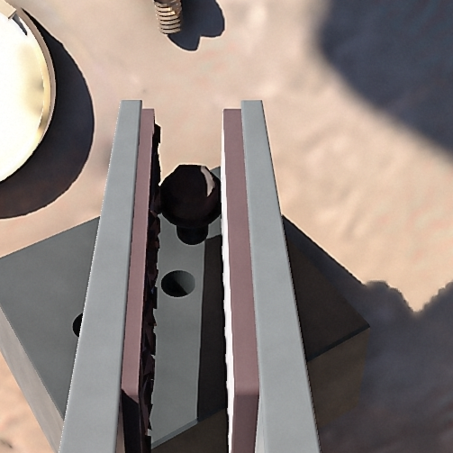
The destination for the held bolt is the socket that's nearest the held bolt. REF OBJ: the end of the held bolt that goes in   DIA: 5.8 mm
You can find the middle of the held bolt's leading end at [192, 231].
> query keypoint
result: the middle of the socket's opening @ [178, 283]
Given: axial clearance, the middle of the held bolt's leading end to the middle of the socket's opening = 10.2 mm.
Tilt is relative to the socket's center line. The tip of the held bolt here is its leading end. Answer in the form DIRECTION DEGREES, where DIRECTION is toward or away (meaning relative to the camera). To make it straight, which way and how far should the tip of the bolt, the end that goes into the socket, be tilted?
toward 19
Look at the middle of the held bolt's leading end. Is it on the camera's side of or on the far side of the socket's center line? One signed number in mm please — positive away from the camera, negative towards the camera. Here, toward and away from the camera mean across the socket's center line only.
3
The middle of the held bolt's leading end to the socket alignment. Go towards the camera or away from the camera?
Towards
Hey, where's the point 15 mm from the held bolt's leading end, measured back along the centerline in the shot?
[191, 193]
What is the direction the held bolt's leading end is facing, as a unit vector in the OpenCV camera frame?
[-0.03, 0.55, 0.83]
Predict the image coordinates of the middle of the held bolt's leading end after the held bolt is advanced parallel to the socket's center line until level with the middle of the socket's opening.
[193, 269]
